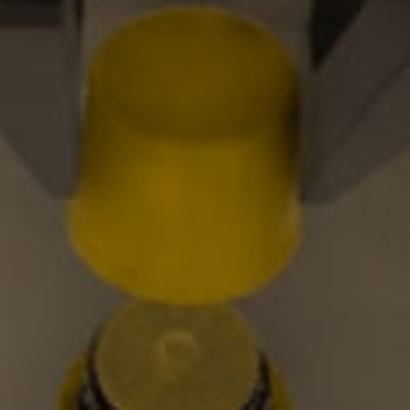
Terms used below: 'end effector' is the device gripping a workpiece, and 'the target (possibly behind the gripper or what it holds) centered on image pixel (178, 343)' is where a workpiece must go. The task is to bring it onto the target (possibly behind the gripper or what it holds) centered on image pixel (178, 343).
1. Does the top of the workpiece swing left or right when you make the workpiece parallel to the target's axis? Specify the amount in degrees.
1° left
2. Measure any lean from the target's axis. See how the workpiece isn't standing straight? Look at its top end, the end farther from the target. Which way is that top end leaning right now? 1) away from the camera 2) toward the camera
1
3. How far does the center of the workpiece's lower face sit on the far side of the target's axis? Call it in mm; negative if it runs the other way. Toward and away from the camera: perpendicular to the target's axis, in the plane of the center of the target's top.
+7
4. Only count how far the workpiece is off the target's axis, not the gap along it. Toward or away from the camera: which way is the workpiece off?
Away from the camera
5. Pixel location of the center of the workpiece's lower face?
(183, 220)
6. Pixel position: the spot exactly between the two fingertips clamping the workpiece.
(186, 140)
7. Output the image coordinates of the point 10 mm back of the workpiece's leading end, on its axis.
(189, 144)
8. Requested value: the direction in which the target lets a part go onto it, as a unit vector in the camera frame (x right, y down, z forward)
[0.06, 0.49, 0.87]
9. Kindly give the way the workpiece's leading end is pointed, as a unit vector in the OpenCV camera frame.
[0.02, 0.69, 0.72]
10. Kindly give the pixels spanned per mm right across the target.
10.6
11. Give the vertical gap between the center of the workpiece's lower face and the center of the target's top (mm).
11
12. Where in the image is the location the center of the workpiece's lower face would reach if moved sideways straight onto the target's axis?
(182, 289)
